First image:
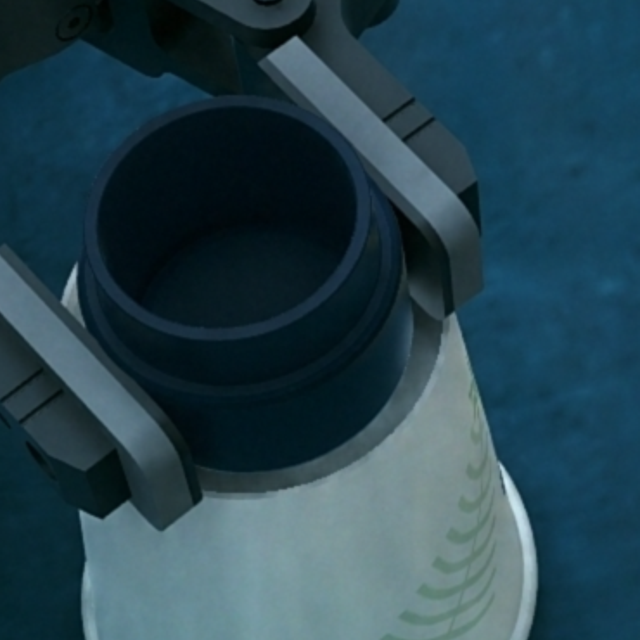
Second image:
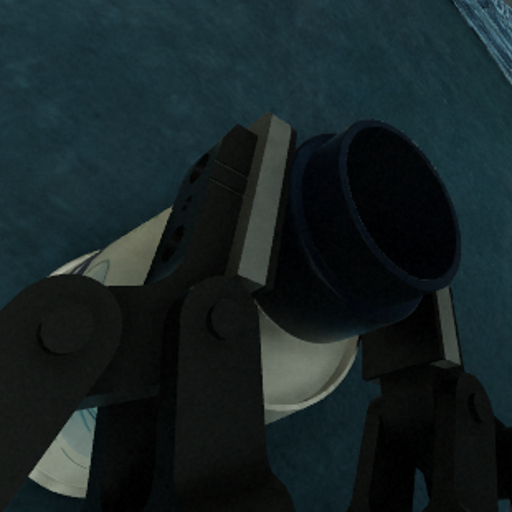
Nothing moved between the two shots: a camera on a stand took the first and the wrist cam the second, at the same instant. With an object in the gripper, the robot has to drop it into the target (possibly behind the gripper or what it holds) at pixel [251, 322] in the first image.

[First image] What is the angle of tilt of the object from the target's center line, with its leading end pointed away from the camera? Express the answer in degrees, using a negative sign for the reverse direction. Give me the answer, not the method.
-1

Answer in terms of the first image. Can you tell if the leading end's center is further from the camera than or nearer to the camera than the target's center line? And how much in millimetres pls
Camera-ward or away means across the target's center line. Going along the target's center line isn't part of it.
Nearer, 5.9 mm

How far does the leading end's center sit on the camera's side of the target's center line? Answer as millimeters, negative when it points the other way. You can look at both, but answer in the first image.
5.9

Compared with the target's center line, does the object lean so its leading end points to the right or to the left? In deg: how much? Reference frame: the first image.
Right, 1°

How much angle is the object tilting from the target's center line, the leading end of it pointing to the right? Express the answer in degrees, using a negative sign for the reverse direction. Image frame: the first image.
1
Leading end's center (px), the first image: [257, 340]
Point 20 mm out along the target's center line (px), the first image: [234, 245]
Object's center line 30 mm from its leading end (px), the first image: [227, 219]
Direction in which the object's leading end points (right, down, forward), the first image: [0.14, 0.48, 0.86]
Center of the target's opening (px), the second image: [282, 273]
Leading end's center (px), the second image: [306, 249]
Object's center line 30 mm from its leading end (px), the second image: [402, 199]
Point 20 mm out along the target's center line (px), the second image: [340, 242]
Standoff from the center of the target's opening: 5.1 mm
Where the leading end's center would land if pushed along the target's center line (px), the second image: [293, 256]
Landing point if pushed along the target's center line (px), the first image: [261, 359]

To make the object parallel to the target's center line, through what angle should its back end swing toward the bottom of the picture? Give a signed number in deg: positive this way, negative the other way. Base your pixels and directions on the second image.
-1

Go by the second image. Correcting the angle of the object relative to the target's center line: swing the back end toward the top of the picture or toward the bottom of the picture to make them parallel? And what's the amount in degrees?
Up, 1°

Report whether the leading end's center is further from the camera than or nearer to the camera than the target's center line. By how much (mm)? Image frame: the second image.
Further, 5.4 mm
